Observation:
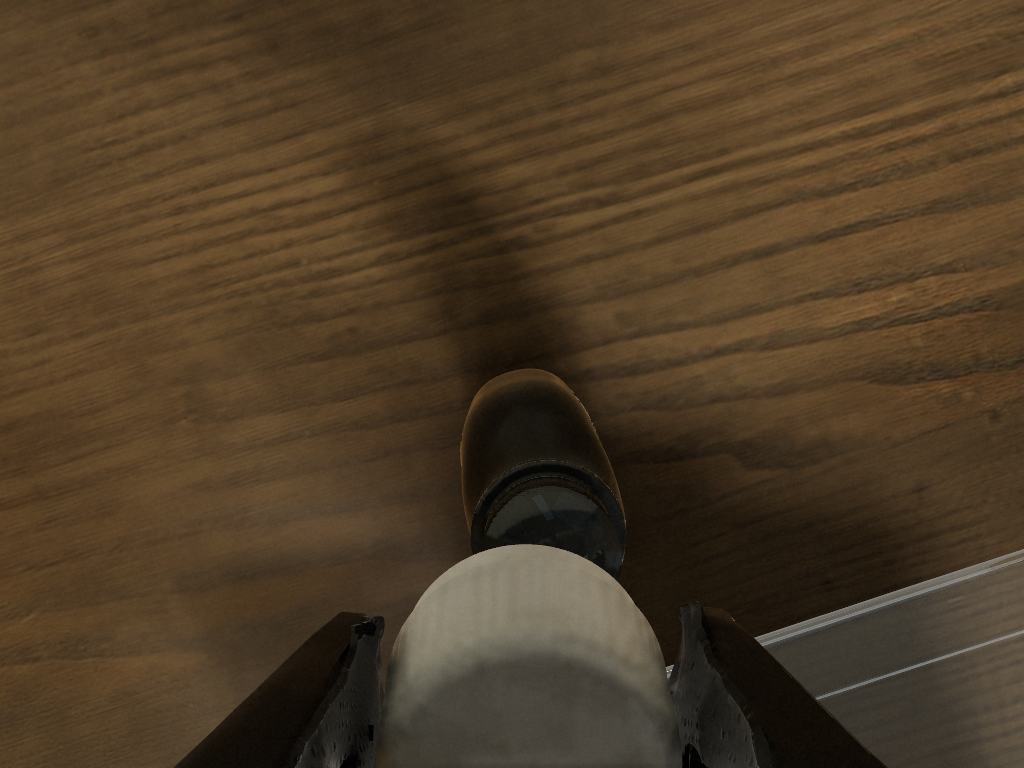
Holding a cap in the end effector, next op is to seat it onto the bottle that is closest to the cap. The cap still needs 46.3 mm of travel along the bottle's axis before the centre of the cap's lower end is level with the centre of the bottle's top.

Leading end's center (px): (525, 657)
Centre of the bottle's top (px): (551, 559)
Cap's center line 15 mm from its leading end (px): (528, 736)
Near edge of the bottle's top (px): (545, 489)
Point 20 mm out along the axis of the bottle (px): (557, 598)
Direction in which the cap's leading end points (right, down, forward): [0.00, -0.22, 0.98]
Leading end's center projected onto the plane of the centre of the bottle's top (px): (521, 550)
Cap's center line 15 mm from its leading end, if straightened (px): (527, 717)
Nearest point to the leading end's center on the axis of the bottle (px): (569, 671)
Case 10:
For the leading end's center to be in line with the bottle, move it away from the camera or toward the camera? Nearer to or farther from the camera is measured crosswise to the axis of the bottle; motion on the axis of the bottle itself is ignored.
Away
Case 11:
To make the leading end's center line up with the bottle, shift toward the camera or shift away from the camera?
Away
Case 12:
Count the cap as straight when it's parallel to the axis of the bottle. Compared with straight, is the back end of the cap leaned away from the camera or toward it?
Away from the camera
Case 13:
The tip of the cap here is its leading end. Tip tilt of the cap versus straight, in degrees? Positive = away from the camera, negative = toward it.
-7.8°
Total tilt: 7.9 deg
